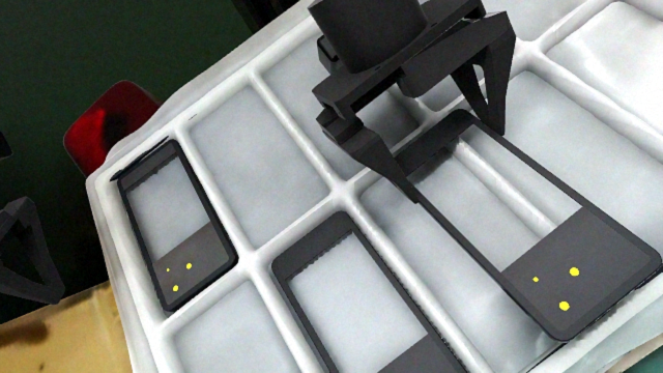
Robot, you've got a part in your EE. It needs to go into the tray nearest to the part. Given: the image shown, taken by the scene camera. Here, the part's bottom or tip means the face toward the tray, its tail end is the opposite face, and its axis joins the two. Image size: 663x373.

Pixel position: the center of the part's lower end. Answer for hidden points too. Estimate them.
(501, 208)
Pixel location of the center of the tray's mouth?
(463, 237)
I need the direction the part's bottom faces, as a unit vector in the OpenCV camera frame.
[0.35, 0.47, 0.81]
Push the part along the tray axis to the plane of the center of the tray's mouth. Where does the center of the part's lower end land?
(500, 215)
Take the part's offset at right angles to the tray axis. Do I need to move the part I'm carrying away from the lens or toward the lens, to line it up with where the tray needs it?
I need to move it toward the lens.
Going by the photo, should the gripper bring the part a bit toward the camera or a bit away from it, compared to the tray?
A bit toward the camera, 19.1 mm.
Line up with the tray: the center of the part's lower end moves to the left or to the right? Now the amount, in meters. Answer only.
0.0230 m left
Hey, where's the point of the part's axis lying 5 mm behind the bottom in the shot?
(501, 205)
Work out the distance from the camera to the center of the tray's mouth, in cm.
30.1 cm
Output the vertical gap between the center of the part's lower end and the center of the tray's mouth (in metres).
0.0125
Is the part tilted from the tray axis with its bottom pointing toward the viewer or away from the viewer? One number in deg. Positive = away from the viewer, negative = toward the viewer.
-4
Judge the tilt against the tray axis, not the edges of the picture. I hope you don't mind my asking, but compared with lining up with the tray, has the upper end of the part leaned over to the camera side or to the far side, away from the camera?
Far side
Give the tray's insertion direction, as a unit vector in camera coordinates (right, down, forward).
[0.30, 0.40, 0.87]
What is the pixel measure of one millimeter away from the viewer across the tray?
1.4
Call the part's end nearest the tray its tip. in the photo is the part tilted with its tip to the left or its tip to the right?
right
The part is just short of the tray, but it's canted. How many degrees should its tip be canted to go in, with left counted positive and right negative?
+4°
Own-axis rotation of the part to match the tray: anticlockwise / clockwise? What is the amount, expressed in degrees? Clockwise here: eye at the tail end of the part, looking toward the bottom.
1 degree clockwise
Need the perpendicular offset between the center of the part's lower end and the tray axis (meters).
0.0299
